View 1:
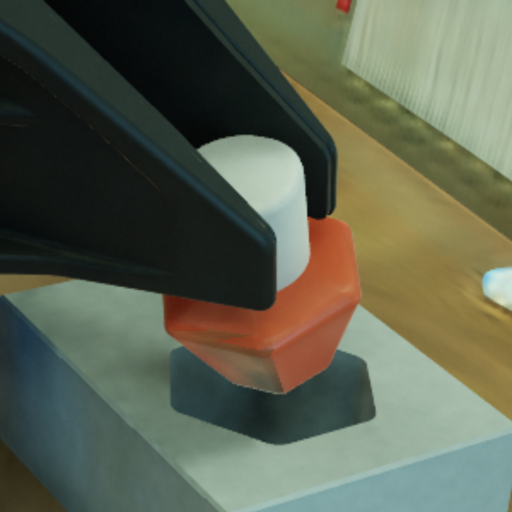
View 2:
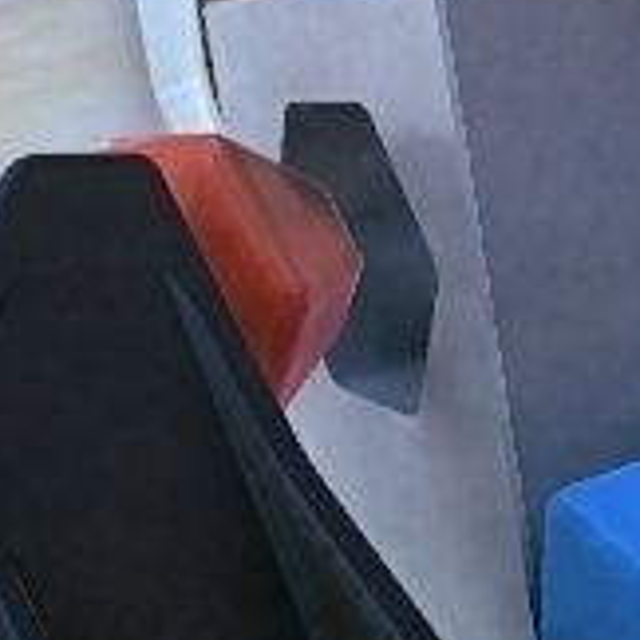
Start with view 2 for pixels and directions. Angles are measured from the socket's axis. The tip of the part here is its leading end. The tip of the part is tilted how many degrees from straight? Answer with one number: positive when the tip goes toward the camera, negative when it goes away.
-21°

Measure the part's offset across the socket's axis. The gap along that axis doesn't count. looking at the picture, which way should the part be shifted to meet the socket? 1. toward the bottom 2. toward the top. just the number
1
